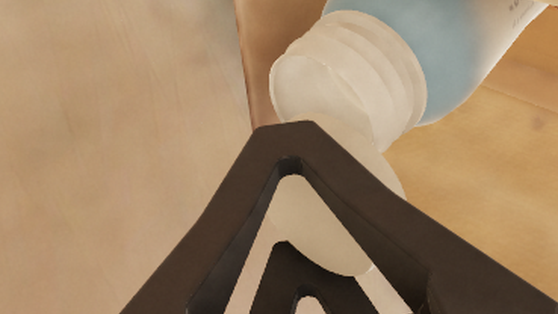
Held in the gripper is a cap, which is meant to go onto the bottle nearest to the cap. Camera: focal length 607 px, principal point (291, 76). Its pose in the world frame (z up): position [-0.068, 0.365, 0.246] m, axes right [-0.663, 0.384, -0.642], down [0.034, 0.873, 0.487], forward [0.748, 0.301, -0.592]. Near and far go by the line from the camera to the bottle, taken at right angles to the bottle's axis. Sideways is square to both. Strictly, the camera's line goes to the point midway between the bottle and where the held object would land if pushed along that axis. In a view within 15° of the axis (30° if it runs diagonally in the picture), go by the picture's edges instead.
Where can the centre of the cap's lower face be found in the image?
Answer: (341, 178)

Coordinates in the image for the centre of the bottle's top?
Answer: (318, 113)

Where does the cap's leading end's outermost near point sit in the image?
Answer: (378, 150)

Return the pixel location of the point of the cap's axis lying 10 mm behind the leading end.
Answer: (316, 202)

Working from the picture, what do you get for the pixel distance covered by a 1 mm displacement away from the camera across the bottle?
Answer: 2.3

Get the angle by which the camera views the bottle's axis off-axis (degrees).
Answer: 54°

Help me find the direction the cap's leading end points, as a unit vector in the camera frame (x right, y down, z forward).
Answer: [0.66, -0.49, 0.57]

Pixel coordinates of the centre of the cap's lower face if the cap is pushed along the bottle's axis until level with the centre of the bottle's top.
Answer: (346, 174)

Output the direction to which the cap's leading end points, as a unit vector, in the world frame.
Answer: [-0.03, 0.00, -1.00]

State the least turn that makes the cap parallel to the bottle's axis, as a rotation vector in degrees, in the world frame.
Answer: [0, -2, 0]

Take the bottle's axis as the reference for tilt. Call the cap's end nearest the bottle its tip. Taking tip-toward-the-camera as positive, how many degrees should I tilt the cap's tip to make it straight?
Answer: -2 degrees

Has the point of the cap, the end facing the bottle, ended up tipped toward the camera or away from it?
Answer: Toward the camera

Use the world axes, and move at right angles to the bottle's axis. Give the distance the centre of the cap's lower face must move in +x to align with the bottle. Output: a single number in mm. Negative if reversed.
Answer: +1

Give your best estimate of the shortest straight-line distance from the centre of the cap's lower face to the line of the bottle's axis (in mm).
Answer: 19 mm
